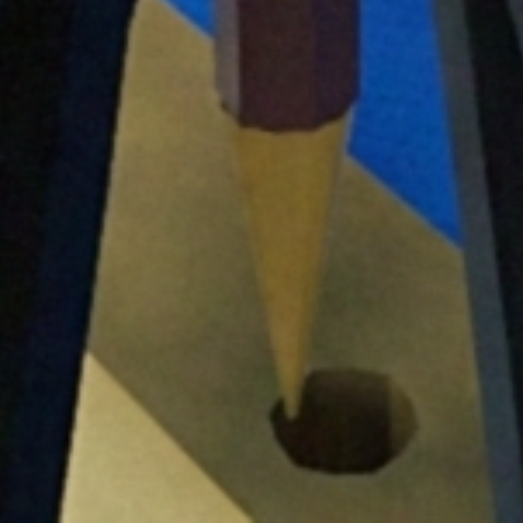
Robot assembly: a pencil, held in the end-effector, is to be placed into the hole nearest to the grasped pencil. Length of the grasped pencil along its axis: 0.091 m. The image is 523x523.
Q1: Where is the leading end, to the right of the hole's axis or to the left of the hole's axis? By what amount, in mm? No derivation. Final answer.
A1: 2.7 mm left
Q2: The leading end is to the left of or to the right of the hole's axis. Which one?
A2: left
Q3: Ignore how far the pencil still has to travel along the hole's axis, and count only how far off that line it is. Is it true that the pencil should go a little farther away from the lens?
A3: Yes
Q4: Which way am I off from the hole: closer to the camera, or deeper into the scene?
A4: Closer to the camera.
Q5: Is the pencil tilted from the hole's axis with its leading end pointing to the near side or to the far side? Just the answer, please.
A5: near side
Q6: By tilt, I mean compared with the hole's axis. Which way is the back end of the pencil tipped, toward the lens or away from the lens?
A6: Away from the lens
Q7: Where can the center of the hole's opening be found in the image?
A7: (344,420)
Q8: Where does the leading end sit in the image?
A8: (292,414)
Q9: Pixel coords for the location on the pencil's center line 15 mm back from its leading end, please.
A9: (288,177)
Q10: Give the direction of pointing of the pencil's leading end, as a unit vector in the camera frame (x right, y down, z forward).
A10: [-0.01, 0.90, 0.43]
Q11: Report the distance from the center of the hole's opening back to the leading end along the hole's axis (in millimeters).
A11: 2.9
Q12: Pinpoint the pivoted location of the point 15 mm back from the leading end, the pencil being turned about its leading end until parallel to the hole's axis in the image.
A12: (286,194)
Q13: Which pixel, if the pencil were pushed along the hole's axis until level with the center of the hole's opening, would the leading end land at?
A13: (293,453)
